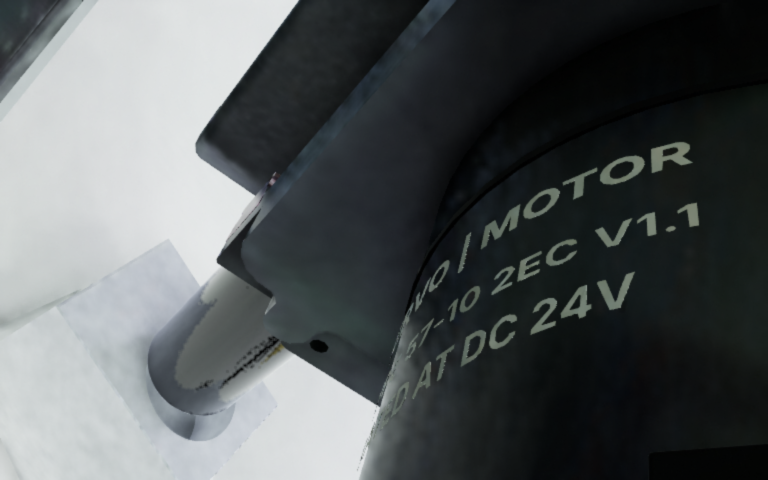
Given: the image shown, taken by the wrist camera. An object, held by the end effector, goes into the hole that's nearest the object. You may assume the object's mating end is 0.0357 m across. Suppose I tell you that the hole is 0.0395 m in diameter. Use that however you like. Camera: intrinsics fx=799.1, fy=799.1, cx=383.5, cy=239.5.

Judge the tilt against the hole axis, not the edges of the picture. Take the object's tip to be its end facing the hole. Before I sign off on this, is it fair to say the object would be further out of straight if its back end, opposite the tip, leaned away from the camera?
No
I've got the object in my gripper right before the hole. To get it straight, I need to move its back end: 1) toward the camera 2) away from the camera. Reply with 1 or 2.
2
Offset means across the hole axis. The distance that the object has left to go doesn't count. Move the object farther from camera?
Yes
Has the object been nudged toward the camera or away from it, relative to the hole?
Toward it
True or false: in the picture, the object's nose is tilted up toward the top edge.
False
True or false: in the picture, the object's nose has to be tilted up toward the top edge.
True
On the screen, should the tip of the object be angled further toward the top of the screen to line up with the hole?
Yes
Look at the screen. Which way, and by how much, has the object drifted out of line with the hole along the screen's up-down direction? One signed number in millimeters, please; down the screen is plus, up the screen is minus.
-5.2 mm
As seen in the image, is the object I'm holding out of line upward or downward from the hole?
upward
